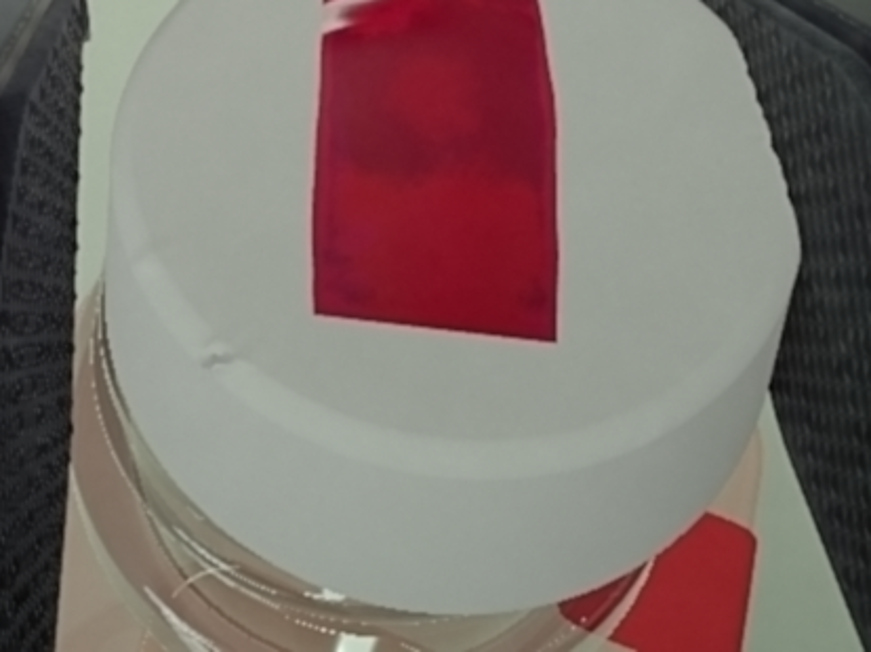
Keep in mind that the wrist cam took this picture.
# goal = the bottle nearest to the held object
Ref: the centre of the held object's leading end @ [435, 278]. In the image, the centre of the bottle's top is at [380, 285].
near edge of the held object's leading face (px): [403, 613]
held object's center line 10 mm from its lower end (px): [447, 183]
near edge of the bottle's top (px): [346, 567]
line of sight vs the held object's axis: 32°
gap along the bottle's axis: 1.9 mm
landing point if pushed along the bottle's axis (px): [433, 295]
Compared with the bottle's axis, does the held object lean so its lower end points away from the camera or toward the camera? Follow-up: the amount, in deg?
1° away
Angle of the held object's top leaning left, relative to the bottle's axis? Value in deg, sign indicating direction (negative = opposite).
0
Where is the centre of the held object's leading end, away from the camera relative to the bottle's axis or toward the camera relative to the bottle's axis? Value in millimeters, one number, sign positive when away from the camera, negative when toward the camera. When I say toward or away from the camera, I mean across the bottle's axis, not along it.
-0.2
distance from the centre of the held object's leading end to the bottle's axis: 3.3 mm
